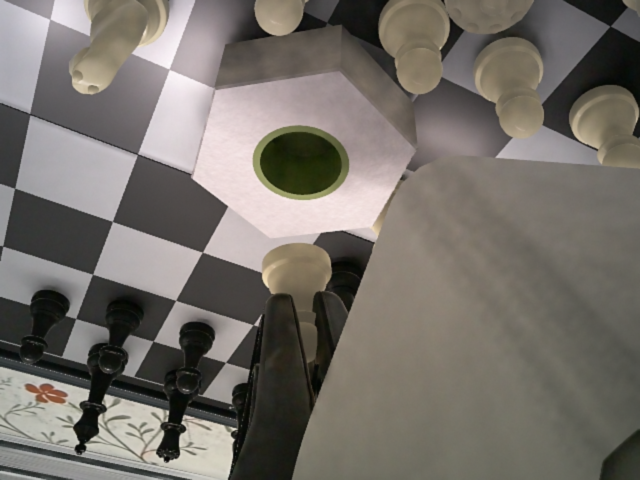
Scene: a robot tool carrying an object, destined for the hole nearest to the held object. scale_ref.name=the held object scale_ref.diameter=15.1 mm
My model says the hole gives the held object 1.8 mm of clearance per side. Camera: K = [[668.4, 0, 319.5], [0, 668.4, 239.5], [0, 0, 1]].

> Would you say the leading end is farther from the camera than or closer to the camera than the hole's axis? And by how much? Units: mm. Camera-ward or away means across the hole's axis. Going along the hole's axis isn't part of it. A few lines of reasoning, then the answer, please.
Leading end at (296, 262), hole at (300, 164)
Gap along the axis ≈ 20.4 mm
Pushed straight in, it lands at (301, 199)
Its miss has a component of 34.2 px farther from the camera
Scale that way ≈ 3.19 px/mm
Offset = 34.2 / 3.19 = 10.7 mm
Final answer: farther, 10.7 mm
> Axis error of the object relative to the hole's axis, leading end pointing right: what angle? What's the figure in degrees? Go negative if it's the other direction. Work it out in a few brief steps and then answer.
Leading end at (296, 262)
10 mm back along its center line: (298, 301)
If it were straight, that would be at (293, 298)
The difference has a component of 6.0 px right
At about 4.77 px/mm, that's 6.0 / 4.77 = 1.3 mm
Its tail end leans asin(1.3 / 10) = 7° that way, so its leading end points left
Final answer: -7
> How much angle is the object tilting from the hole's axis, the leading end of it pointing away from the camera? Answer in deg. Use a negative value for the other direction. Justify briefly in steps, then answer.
If it were straight, the object would be seen about 49° from end-on
It's seen about 55° from end-on
Its tail end leans 55 - 49 = 6° farther from the camera, so its leading end points closer to the camera
Final answer: -6
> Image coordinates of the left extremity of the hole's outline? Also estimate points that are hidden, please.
(259, 160)
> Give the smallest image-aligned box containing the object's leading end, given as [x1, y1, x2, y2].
[261, 241, 330, 281]
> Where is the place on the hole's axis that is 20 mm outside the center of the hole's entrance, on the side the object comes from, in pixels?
(295, 226)
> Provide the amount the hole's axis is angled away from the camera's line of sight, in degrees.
40°
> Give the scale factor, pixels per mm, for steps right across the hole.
4.4
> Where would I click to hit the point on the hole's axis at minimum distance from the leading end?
(295, 228)
